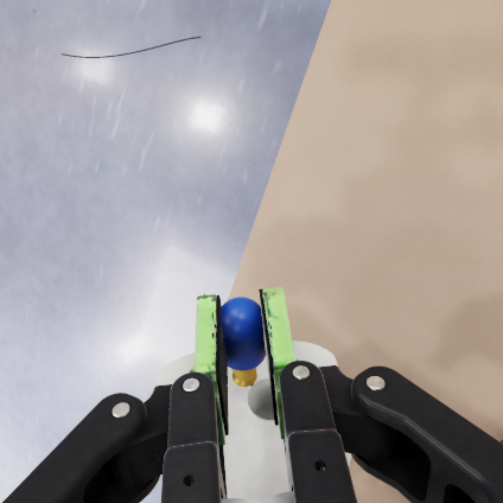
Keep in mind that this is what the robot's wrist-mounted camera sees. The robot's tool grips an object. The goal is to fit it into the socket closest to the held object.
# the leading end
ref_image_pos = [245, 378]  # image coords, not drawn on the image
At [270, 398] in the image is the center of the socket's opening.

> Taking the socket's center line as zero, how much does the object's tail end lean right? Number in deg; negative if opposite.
0
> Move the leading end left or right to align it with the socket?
Right
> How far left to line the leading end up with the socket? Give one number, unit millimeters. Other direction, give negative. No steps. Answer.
-10
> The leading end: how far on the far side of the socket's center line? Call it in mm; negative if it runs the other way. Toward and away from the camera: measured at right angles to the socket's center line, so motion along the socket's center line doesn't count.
-3
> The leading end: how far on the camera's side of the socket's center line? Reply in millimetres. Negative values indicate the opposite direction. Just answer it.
3
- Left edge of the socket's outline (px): [247, 398]
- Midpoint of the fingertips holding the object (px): [241, 319]
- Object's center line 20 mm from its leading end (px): [242, 347]
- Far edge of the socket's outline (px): [269, 378]
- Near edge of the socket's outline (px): [271, 420]
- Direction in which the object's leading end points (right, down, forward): [0.05, 0.79, 0.61]
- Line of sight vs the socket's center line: 31°
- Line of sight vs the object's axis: 34°
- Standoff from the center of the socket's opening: 19 mm
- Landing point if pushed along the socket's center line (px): [246, 404]
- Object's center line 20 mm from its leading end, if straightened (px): [243, 347]
